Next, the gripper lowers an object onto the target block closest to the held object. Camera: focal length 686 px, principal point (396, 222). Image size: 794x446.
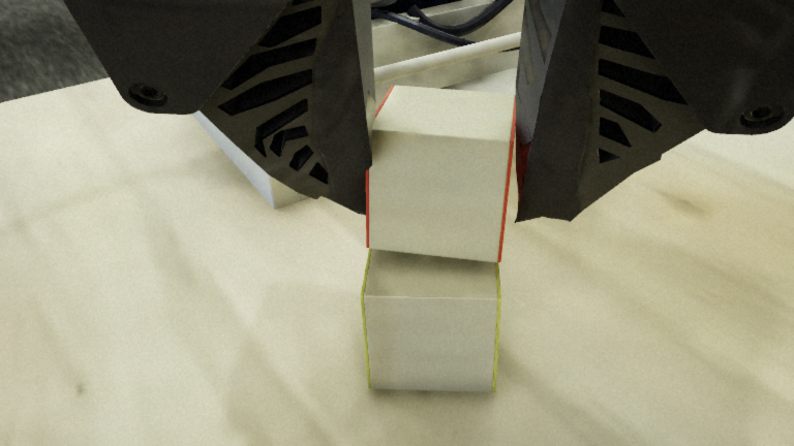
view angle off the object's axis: 60°
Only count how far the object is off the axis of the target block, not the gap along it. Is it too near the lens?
No
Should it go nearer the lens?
Yes
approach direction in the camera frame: [0.04, 0.83, 0.55]
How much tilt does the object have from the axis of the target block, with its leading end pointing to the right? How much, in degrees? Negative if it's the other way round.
-3
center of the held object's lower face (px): (440, 224)
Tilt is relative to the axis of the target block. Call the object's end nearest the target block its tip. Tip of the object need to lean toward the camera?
No
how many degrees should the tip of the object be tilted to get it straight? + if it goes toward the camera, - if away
-4°
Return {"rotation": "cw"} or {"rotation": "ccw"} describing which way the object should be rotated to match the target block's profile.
{"rotation": "ccw"}
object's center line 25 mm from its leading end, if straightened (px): (440, 130)
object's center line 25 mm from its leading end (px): (446, 126)
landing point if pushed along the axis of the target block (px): (440, 233)
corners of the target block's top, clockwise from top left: (373, 221), (496, 222), (502, 299), (359, 296)
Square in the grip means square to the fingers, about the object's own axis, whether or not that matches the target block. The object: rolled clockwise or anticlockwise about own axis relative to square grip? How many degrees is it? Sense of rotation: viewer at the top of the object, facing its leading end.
clockwise, 6°
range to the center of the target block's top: 15.8 cm
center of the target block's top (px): (432, 256)
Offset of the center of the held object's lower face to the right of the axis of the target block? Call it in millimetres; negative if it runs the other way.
+1.9
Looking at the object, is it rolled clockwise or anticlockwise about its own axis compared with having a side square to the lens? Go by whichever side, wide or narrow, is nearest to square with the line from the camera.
clockwise
